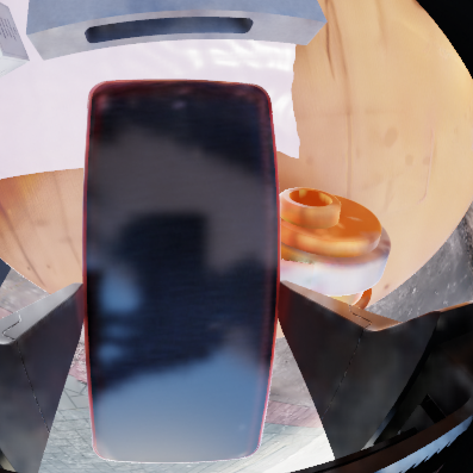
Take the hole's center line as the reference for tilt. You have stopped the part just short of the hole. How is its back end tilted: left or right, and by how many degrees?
Left, 7°
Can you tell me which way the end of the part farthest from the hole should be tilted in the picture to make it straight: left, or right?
Right
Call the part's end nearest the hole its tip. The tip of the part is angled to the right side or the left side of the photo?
It is angled to the right side.
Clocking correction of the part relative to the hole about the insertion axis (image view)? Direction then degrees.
CW 2 deg
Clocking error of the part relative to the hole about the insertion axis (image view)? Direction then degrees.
CCW 2 deg
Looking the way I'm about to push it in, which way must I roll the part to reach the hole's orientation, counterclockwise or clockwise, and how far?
Clockwise, 2°.
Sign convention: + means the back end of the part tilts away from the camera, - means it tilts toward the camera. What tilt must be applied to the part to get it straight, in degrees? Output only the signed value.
+4
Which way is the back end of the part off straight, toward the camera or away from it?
Toward the camera, by 4°.
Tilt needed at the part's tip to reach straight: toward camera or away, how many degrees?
Toward, 4°
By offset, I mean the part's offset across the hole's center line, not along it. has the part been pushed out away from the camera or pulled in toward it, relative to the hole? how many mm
pushed out away from the camera, 1.7 mm
